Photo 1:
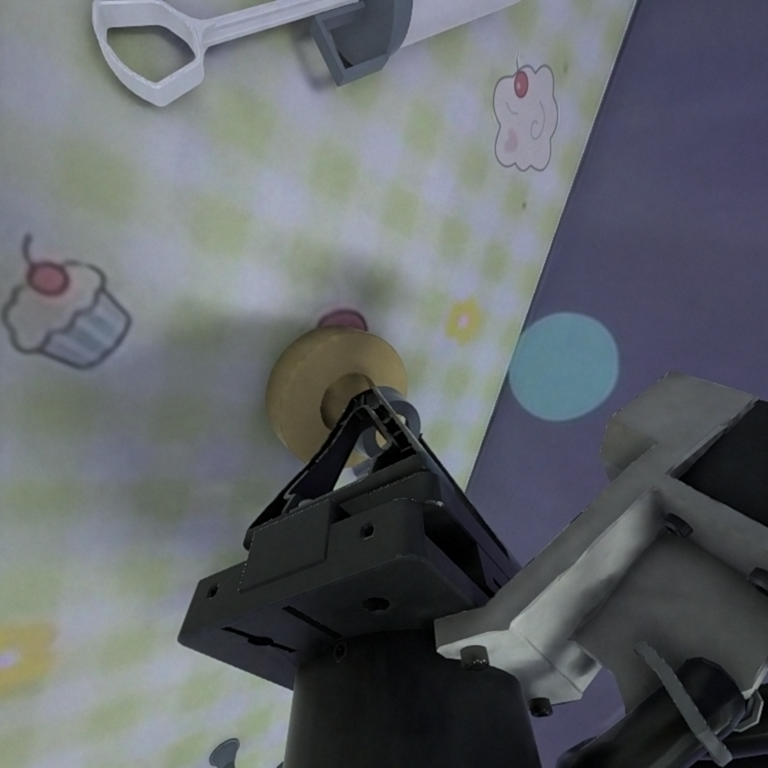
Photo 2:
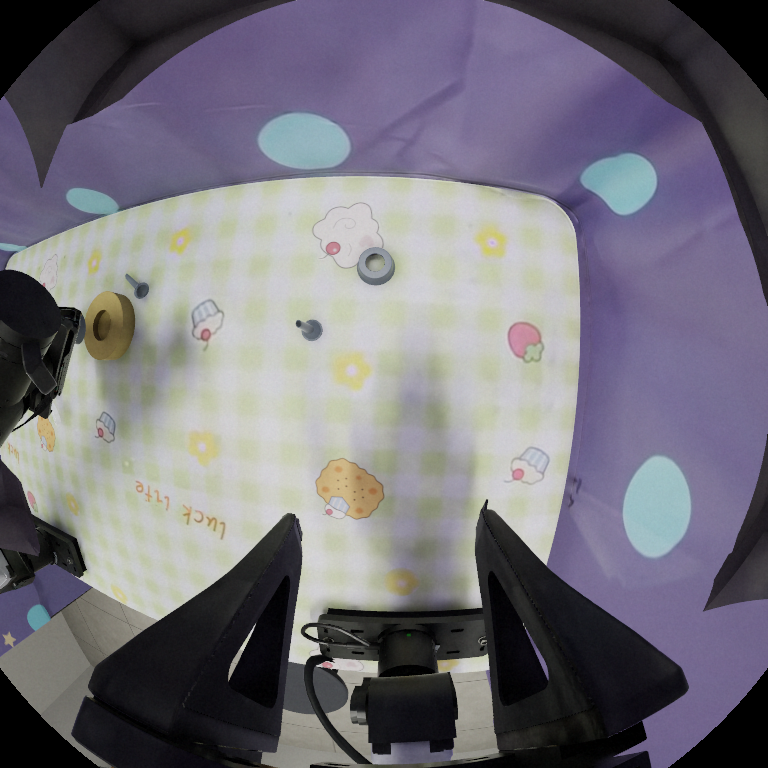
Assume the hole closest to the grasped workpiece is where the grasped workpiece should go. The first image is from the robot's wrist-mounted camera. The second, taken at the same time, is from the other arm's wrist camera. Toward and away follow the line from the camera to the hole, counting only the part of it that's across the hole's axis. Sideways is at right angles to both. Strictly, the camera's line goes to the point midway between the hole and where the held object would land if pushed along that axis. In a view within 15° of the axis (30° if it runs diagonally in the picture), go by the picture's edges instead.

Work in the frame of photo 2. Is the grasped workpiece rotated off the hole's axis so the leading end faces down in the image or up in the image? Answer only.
Up
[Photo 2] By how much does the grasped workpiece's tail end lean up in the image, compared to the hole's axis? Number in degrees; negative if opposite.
-7
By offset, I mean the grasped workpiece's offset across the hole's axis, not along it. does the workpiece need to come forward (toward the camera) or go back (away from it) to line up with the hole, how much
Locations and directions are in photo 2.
forward, 2.1 mm
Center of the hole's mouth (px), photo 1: [350, 404]
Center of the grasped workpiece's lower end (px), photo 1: [377, 421]
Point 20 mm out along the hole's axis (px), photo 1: [368, 416]
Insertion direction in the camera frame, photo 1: [-0.56, -0.29, 0.78]
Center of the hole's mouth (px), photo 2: [101, 325]
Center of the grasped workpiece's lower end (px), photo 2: [77, 328]
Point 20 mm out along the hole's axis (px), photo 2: [89, 323]
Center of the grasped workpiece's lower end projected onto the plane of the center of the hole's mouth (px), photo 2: [99, 330]
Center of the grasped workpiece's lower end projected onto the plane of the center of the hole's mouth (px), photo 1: [342, 398]
